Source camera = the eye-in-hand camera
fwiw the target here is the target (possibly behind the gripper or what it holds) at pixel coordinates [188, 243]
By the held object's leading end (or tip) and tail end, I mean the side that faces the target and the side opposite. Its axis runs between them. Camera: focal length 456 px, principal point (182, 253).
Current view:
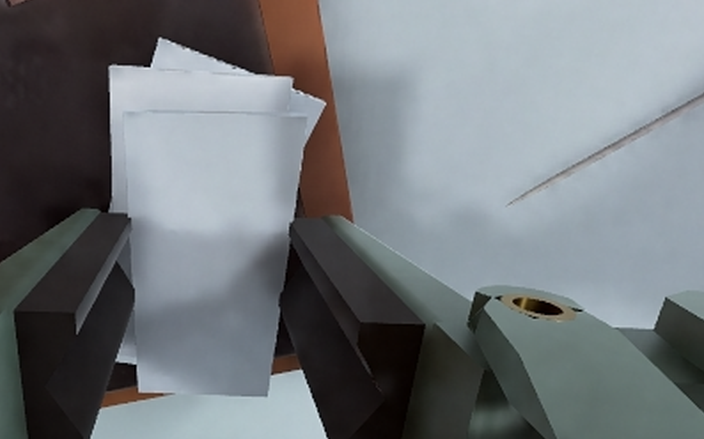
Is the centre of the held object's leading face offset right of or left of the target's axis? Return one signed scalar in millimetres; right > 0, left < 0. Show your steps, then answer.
Leading end at (207, 274), target at (188, 243)
Gap along the axis ≈ 2.9 mm
Pushed straight on, it lands at (207, 267)
Its miss has a component of 19.8 px right
Scale that way ≈ 4.25 px/mm
Offset = 19.8 / 4.25 = 4.7 mm
=> 4.7

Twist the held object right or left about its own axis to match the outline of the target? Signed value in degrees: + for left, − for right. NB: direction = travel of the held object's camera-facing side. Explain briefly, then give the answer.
Across its leading end, its midline runs from (133, 272) to (283, 276)
Matched to the target, that would run from (132, 269) to (282, 279)
So it's rolled about 3° left
=> -3

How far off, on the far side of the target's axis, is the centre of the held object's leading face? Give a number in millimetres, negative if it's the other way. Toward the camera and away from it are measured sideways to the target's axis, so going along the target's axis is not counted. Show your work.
Leading end at (207, 274), target at (188, 243)
Gap along the axis ≈ 2.9 mm
Pushed straight on, it lands at (207, 267)
Its miss has a component of 23.3 px farther from the camera
Scale that way ≈ 3.6 px/mm
Offset = 23.3 / 3.6 = 6.5 mm
=> 6.5

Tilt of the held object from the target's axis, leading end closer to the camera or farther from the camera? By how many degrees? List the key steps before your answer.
Leading end at (207, 274)
10 mm back along its center line: (207, 299)
If it were straight, that would be at (207, 300)
The difference has a component of 0.8 px closer to the camera
At about 3.72 px/mm, that's 0.8 / 3.72 = 0.2 mm
Its tail end leans asin(0.2 / 10) = 1° that way, so its leading end points farther from the camera
=> 1° farther

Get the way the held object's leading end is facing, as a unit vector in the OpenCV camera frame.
[0.04, -0.50, 0.86]
